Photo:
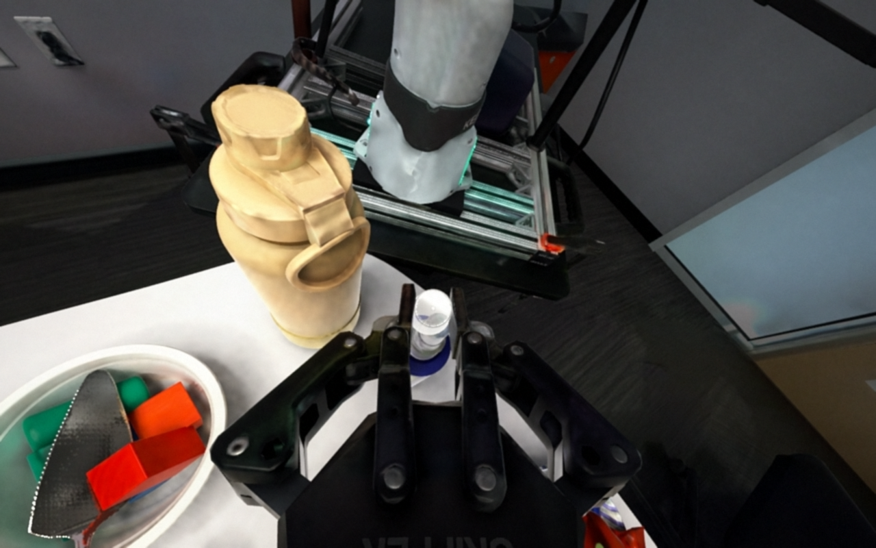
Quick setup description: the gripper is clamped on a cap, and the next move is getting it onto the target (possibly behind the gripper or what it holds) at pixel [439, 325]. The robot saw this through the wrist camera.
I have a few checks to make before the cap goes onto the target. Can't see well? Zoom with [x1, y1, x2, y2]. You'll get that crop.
[380, 270, 480, 370]
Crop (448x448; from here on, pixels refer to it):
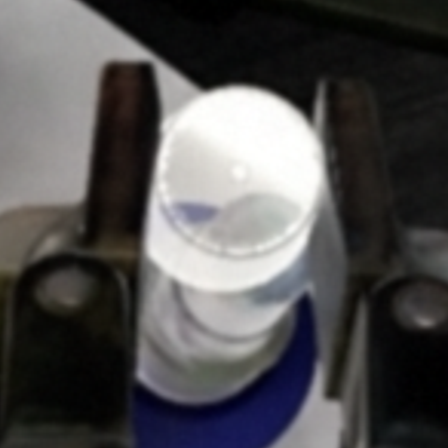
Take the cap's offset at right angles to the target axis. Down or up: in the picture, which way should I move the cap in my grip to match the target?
down
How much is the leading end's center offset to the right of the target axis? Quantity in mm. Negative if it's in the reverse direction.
-7.8
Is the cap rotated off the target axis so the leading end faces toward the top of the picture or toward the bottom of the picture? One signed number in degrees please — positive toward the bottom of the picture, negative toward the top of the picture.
-15
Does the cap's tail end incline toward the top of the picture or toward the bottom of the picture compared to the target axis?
down
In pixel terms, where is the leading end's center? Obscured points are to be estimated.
(223, 195)
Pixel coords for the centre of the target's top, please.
(266, 247)
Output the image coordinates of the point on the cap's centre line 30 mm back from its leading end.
(237, 174)
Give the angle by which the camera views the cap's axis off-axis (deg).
6°
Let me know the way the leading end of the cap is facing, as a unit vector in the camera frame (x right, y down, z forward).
[-0.09, 0.22, 0.97]
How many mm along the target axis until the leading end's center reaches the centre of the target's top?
4.6 mm
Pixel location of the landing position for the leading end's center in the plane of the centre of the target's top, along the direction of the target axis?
(215, 205)
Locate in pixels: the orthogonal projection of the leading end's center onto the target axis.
(275, 237)
